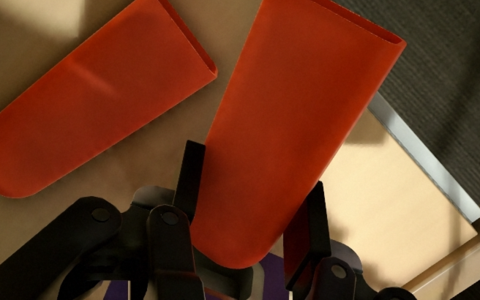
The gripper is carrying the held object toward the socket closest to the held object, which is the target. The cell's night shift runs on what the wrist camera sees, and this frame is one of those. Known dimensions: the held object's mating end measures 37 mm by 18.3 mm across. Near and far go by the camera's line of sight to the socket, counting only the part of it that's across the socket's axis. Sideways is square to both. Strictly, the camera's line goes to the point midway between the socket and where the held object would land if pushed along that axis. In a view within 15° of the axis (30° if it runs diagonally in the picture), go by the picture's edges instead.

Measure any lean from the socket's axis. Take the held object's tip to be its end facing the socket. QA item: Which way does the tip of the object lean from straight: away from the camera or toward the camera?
The tip leans 7° toward the camera.
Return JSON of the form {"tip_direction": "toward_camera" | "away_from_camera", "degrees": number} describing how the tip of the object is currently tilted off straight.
{"tip_direction": "toward_camera", "degrees": 7}
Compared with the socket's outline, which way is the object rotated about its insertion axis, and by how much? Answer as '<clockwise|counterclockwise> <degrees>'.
clockwise 24
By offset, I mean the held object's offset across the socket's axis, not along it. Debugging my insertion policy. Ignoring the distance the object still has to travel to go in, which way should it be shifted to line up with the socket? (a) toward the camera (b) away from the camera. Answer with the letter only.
a
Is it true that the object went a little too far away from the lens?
Yes
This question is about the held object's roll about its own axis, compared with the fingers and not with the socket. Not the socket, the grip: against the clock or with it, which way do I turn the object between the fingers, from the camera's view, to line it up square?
against
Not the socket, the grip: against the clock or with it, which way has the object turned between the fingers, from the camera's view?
with
